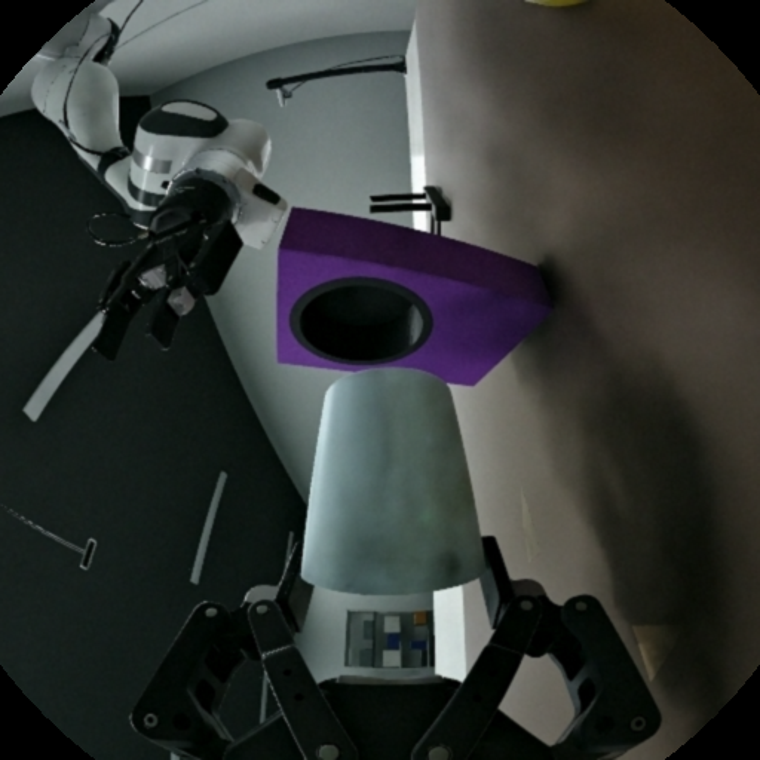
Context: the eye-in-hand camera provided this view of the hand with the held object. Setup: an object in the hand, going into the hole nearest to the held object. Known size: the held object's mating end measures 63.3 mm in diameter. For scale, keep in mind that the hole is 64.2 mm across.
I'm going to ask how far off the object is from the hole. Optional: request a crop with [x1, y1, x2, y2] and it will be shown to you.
[210, 250, 640, 680]
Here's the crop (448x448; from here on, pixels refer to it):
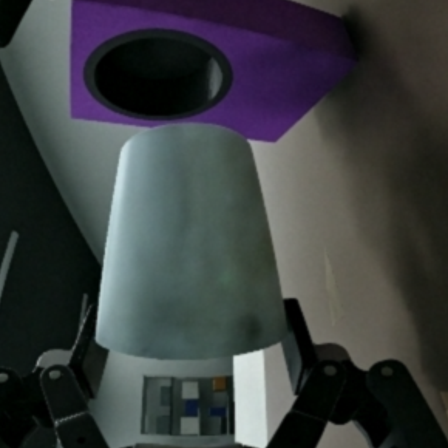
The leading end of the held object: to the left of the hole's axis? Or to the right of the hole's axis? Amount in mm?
right, 13.5 mm
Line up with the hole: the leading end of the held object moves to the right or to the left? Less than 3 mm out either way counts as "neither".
left
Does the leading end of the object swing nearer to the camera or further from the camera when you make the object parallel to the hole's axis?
further
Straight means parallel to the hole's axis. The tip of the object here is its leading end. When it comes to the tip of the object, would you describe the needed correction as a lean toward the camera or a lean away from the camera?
Away
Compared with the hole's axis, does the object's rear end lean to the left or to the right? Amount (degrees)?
right, 1°
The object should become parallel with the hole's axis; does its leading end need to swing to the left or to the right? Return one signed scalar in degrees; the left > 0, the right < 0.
-1
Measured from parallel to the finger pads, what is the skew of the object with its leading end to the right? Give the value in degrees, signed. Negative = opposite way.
1
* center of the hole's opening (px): [157, 82]
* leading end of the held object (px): [186, 145]
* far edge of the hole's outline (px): [159, 116]
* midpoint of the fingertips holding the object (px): [192, 306]
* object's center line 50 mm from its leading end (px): [189, 259]
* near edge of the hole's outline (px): [155, 37]
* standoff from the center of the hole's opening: 35.7 mm
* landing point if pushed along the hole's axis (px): [184, 81]
